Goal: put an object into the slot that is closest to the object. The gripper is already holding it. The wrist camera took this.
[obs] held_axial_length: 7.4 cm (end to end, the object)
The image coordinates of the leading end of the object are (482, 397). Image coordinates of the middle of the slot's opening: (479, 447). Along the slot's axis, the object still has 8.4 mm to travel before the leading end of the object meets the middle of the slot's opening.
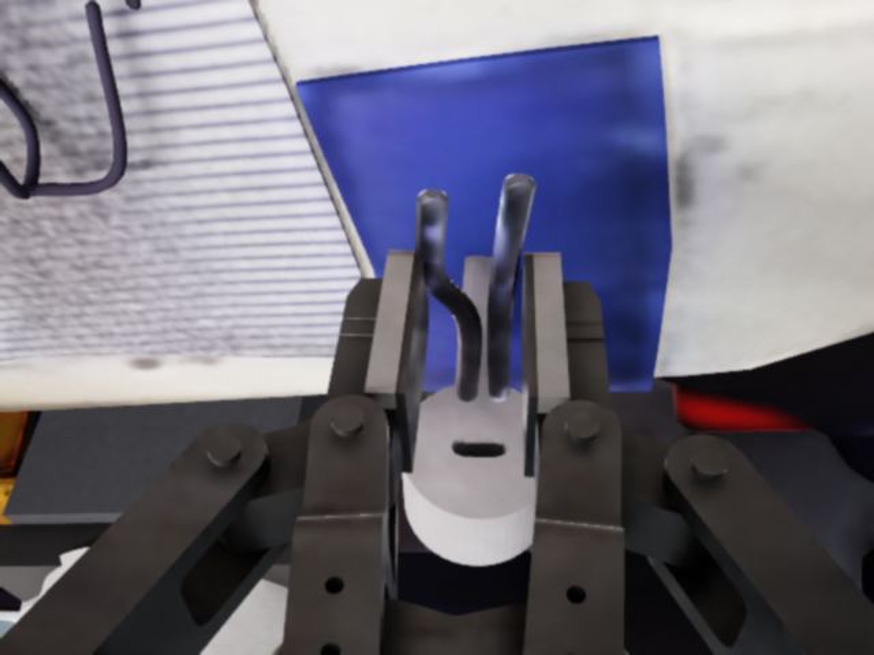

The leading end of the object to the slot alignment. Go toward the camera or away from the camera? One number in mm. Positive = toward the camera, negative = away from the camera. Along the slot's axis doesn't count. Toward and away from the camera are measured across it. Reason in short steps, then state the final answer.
Leading end at (482, 397), slot at (479, 447)
Gap along the axis ≈ 8.4 mm
Pushed straight in, it lands at (481, 416)
Its miss has a component of 31.1 px away from the camera
Scale that way ≈ 3.68 px/mm
Offset = 31.1 / 3.68 = 8.5 mm
So: 8.5

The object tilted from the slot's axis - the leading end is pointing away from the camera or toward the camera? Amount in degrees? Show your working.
Leading end at (482, 397)
50 mm back along its center line: (490, 265)
If it were straight, that would be at (491, 257)
The difference has a component of 8.6 px toward the camera
At about 4.05 px/mm, that's 8.6 / 4.05 = 2.1 mm
Its back end leans asin(2.1 / 50) = 2° that way, so its leading end points away from the camera
So: 2° away
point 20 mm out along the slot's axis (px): (482, 402)
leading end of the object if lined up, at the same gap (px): (480, 429)
